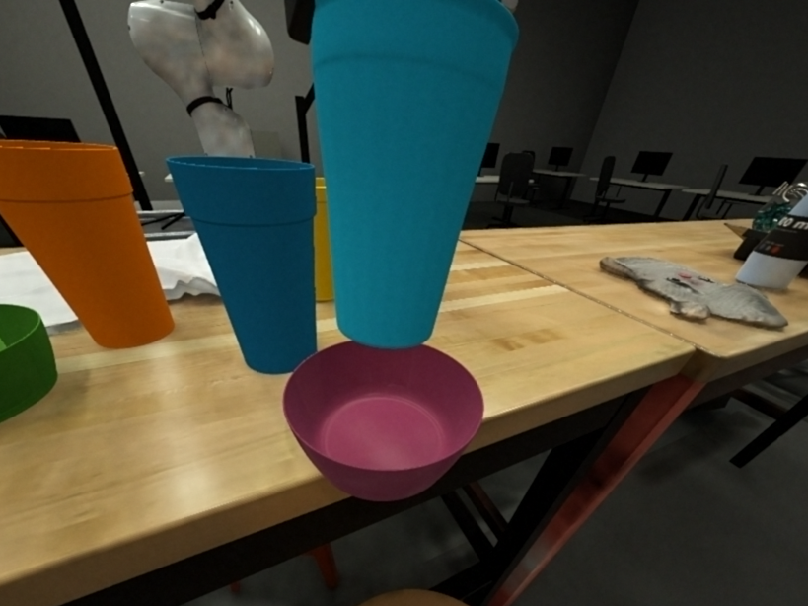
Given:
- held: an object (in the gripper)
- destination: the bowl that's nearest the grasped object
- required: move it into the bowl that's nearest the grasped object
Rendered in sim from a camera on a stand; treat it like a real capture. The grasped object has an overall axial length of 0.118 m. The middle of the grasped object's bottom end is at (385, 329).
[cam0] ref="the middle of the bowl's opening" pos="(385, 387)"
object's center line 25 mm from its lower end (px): (389, 285)
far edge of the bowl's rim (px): (387, 338)
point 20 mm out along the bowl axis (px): (386, 360)
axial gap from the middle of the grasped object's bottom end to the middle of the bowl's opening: 34 mm
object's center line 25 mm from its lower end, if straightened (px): (387, 287)
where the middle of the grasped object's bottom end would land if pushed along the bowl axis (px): (382, 376)

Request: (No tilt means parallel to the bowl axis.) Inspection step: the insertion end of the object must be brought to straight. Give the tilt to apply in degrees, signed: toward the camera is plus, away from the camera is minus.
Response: -6°

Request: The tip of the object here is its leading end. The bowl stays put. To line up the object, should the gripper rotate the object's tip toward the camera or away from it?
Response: Rotate the tip 6° away from the camera.

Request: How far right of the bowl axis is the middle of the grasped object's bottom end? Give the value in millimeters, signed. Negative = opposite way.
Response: -2

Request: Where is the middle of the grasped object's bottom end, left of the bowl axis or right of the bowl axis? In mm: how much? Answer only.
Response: left, 2 mm

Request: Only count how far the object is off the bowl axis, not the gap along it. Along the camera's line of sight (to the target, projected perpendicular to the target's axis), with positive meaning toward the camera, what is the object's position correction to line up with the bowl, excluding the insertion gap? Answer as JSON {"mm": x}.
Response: {"mm": 11}

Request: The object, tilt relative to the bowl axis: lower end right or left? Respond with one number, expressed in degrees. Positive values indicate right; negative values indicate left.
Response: -2

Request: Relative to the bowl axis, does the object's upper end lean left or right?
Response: right

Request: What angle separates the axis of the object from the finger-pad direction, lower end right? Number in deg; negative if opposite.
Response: 3
